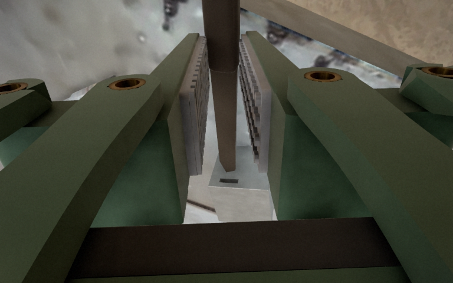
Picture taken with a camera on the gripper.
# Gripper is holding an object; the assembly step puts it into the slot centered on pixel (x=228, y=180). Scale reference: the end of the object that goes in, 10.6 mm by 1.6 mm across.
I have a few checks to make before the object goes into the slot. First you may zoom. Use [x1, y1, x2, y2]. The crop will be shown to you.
[180, 110, 280, 210]
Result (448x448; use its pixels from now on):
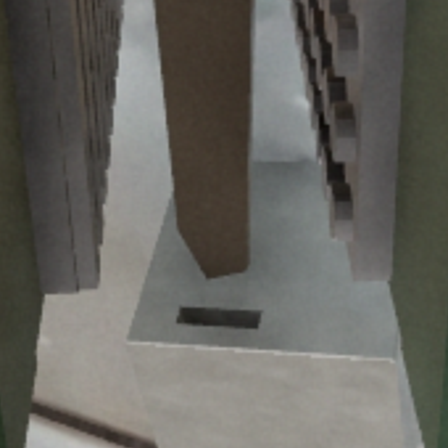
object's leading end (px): [213, 276]
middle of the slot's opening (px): [218, 317]
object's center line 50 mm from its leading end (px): [202, 13]
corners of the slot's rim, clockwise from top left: [180, 306], [262, 311], [258, 329], [175, 323]
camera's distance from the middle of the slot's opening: 18.0 cm
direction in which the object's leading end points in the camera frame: [0.03, 0.69, 0.72]
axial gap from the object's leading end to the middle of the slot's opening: 3 mm
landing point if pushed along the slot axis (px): [216, 288]

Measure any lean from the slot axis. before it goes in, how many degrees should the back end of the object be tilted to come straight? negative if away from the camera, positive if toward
-5°

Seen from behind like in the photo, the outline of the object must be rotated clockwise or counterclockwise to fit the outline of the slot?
counterclockwise

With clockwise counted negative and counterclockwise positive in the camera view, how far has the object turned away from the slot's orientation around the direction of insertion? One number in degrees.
-6°

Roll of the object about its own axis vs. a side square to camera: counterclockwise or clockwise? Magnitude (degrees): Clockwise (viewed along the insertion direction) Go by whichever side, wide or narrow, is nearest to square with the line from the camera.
clockwise, 19°

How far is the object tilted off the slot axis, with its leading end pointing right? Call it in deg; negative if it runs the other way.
-6

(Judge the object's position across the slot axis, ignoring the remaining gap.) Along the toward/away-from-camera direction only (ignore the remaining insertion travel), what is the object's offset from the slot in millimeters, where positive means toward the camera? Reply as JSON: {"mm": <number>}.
{"mm": -5}

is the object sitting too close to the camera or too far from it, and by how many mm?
too far from the camera, 5 mm
